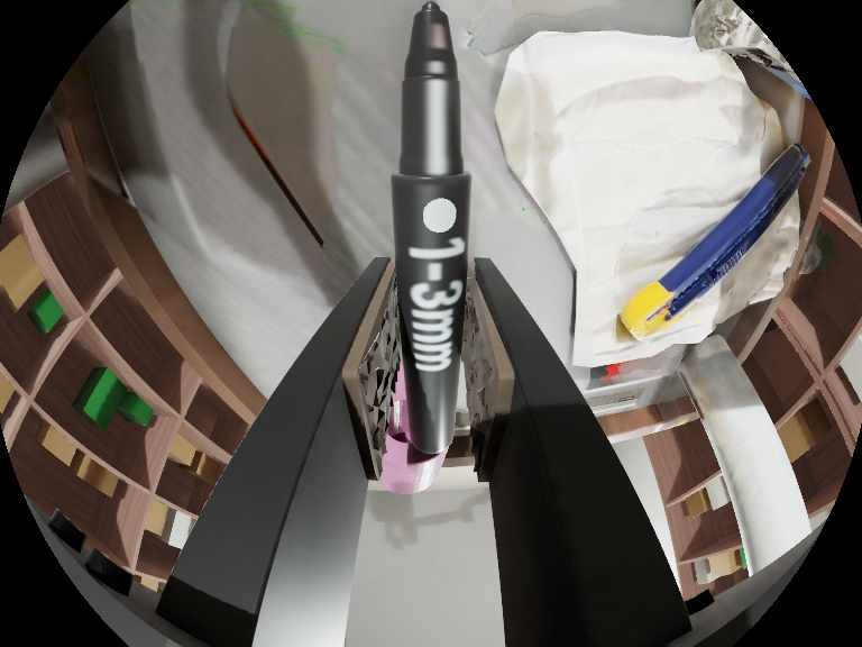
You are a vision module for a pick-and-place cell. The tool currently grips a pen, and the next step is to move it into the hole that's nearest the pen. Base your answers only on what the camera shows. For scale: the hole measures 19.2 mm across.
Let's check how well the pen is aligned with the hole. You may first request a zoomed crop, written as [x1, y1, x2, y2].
[310, 270, 550, 510]
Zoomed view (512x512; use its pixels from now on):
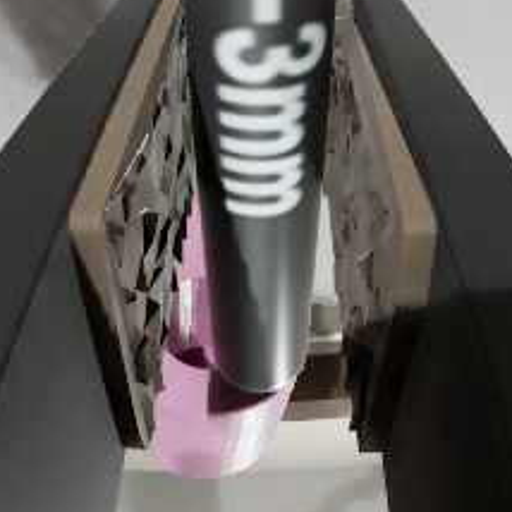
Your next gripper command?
Tilt the pen's rear end 6° right and 6° towards the camera, pivoting on its leading end. Shift the pen 9.9 mm left and 6.8 mm away from the camera. Then slide it straight in.
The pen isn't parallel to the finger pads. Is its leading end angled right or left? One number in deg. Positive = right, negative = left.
0
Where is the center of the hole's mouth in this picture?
(208, 321)
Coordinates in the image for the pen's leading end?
(260, 357)
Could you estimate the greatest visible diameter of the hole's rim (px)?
107
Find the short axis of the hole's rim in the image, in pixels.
92
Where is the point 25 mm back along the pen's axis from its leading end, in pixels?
(260, 265)
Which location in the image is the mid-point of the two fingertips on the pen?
(260, 75)
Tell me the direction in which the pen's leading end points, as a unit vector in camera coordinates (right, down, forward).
[0.00, 0.80, 0.59]
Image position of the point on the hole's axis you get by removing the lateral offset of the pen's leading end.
(209, 316)
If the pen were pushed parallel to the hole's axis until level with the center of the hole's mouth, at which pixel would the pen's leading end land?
(259, 362)
